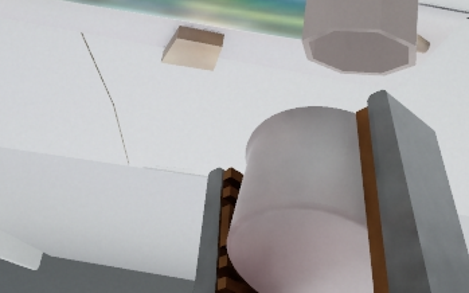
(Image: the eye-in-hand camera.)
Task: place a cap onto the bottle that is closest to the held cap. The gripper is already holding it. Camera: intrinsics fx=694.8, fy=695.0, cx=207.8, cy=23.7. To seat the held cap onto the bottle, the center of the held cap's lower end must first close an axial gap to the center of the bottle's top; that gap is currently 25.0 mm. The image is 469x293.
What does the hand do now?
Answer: Swing the cap's rear end 27.9° further from the camera, pivoting on its leading end. Move the cap 0.45 cm to the right. Then push it straight on.
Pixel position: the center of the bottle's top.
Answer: (358, 53)
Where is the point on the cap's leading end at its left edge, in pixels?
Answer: (245, 156)
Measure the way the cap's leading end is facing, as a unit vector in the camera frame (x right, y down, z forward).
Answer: [0.24, -0.57, 0.79]
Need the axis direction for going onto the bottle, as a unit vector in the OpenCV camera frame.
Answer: [0.17, -0.89, 0.43]
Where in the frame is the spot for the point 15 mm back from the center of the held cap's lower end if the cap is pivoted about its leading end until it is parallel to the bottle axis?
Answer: (317, 247)
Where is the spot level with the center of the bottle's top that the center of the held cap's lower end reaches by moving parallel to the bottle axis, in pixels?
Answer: (336, 51)
